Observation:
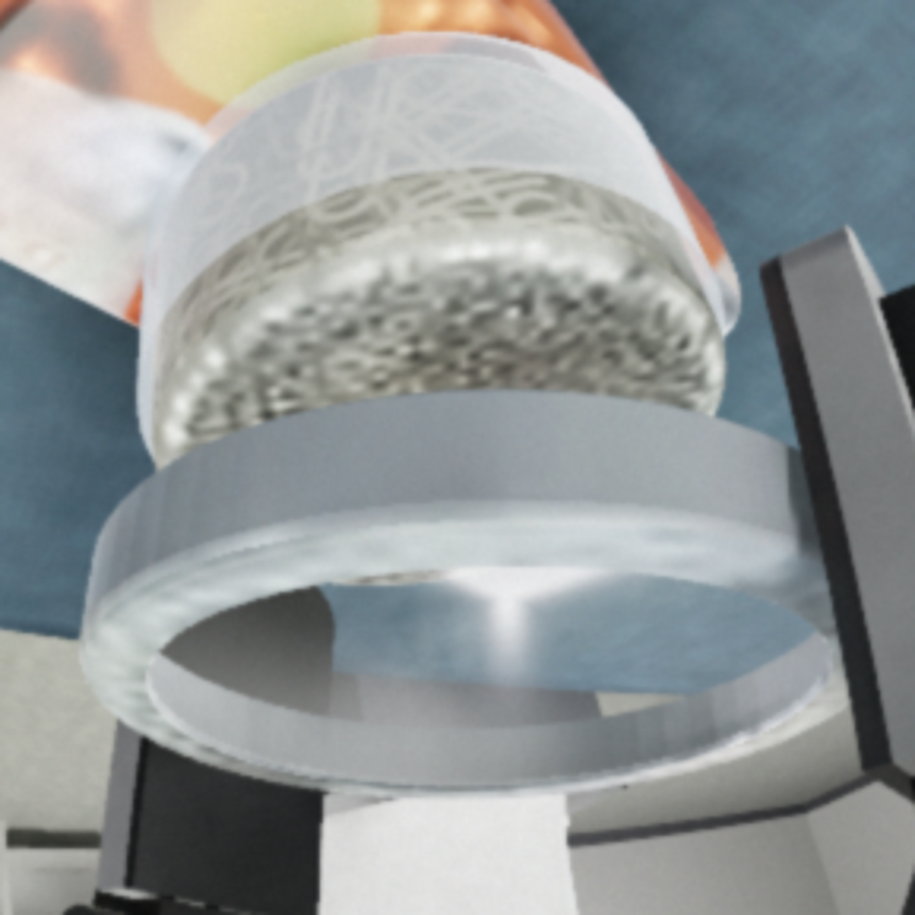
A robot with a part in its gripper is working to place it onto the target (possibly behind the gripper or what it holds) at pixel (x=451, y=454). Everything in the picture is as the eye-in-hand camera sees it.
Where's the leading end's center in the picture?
(487, 622)
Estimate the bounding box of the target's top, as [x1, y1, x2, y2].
[155, 239, 729, 592]
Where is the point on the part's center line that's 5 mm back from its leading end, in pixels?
(489, 680)
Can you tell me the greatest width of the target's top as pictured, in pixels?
580
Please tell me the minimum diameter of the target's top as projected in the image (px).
337
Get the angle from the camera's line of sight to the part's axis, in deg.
67
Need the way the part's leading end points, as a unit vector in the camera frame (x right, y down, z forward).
[-0.08, -0.85, 0.52]
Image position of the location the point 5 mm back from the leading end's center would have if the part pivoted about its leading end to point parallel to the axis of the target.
(500, 679)
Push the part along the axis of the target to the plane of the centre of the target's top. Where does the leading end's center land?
(443, 426)
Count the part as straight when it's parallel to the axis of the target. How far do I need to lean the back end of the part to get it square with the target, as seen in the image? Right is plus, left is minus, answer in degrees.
10°
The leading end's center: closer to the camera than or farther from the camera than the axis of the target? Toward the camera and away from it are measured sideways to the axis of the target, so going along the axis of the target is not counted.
closer
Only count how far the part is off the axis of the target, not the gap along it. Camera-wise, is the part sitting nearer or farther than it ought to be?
nearer
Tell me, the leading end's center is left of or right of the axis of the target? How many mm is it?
0.2 mm left
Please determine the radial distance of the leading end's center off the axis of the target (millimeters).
4.9
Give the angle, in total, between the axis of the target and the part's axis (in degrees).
10
